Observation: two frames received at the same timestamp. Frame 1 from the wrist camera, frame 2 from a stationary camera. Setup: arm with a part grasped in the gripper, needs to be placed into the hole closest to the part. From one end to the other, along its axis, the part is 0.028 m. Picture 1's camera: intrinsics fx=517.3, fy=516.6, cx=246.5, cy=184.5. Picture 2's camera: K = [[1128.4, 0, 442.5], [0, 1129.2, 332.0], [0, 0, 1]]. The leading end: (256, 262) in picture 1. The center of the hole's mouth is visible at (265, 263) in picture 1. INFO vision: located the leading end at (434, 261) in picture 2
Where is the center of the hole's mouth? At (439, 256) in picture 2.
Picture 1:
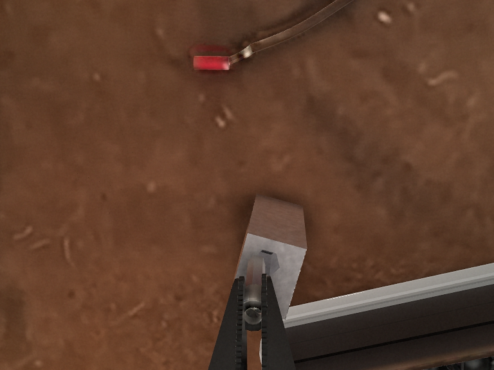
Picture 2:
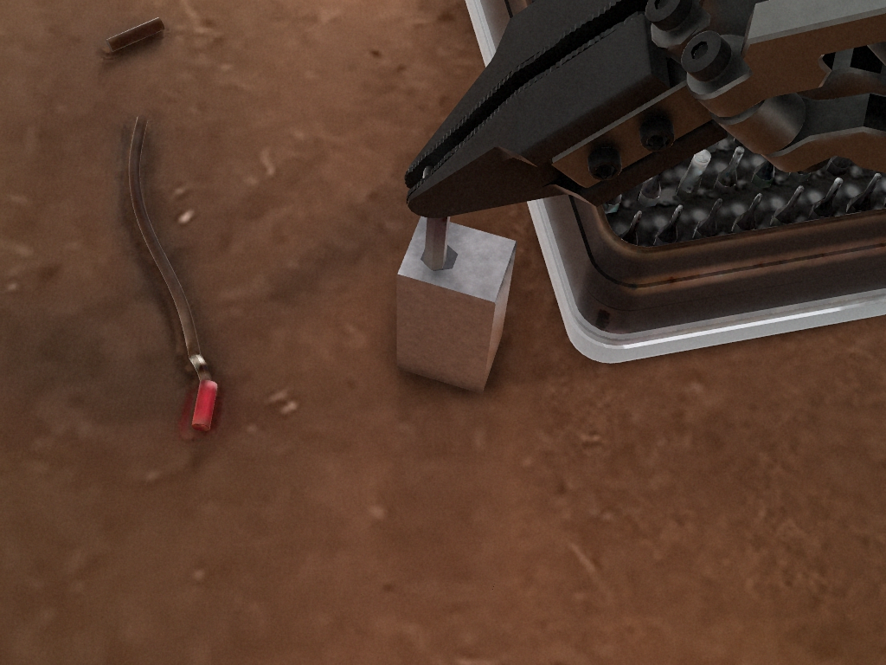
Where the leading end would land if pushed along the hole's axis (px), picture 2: (434, 266)
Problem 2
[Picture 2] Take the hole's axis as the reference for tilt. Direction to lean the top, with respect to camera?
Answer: Toward the camera.
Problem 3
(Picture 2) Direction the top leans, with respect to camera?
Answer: Away from the camera.
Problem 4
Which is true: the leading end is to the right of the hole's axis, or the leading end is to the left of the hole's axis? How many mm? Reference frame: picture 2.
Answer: Left, 0.9 mm
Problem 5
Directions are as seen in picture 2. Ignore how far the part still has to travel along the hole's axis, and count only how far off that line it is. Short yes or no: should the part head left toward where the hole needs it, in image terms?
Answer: No
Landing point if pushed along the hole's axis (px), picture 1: (257, 260)
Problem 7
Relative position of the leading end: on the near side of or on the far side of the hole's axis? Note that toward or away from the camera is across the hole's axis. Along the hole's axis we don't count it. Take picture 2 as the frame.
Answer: Near side
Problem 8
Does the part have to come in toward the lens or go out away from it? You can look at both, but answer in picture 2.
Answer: out
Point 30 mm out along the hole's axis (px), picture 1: (259, 318)
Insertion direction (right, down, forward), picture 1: [0.08, -0.22, 0.97]
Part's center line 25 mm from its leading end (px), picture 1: (253, 308)
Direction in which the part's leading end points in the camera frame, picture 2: [-0.05, 0.52, 0.86]
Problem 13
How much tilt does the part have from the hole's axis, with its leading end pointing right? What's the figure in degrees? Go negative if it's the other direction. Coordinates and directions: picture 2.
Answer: -0.9
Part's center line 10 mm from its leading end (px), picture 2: (437, 232)
